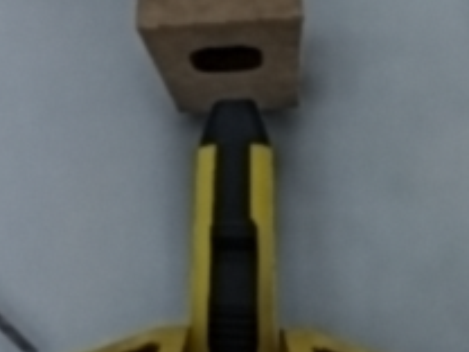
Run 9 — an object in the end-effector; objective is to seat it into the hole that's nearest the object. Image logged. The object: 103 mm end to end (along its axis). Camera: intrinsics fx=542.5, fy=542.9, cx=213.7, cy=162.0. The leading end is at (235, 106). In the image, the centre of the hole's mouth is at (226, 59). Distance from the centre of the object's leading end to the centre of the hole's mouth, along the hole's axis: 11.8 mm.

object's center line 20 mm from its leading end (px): (234, 201)
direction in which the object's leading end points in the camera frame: [0.02, -0.94, 0.34]
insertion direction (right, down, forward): [0.00, -0.96, 0.29]
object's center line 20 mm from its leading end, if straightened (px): (236, 202)
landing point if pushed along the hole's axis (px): (235, 53)
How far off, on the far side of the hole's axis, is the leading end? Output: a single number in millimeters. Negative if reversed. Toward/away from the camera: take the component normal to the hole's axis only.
-2.8
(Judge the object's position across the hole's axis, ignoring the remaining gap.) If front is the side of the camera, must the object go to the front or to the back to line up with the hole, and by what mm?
To the back, 2.8 mm.
